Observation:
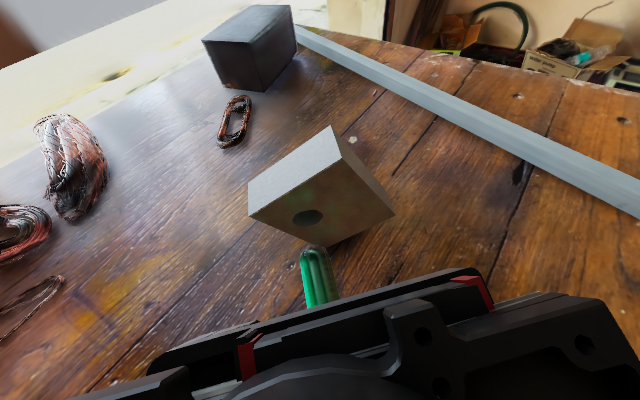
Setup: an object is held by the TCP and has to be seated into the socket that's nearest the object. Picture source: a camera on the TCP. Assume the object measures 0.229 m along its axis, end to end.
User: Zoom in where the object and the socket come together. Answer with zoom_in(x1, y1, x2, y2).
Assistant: zoom_in(260, 180, 390, 310)
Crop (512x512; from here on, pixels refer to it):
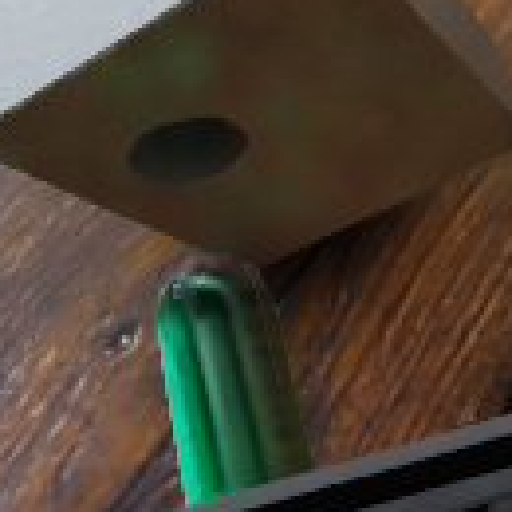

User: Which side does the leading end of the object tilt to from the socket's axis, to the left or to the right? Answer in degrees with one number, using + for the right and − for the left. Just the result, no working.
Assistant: -1

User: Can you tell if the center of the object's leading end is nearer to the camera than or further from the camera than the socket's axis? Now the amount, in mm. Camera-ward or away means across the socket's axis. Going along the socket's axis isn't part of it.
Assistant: 0.4 mm further

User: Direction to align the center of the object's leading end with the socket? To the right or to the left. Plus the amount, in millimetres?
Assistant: 0.6 mm right
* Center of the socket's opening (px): [188, 151]
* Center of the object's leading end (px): [206, 266]
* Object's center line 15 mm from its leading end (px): [224, 356]

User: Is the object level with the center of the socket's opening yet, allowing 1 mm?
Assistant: No
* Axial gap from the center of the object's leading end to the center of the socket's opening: 21.8 mm
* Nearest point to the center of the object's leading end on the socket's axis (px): [209, 265]
